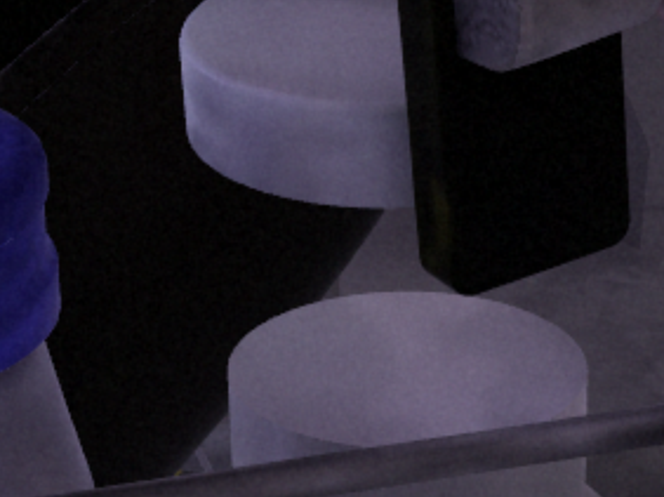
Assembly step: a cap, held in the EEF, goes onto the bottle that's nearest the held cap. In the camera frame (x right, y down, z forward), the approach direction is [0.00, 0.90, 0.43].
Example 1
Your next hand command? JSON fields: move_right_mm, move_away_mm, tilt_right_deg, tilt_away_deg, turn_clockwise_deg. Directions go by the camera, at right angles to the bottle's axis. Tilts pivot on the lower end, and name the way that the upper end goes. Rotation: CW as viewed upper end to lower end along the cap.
{"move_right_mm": 0.4, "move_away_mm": 0.1, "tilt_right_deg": 1, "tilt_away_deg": 2, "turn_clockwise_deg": 0}
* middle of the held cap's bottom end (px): (402, 120)
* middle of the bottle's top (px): (407, 365)
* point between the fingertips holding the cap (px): (403, 188)
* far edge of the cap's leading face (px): (402, 42)
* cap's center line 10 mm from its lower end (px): (399, 33)
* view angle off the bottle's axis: 64 degrees
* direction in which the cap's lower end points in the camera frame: [0.02, 0.89, 0.46]
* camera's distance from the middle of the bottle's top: 30.8 cm
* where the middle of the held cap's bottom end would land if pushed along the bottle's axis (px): (403, 365)
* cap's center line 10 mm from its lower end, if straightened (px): (402, 32)
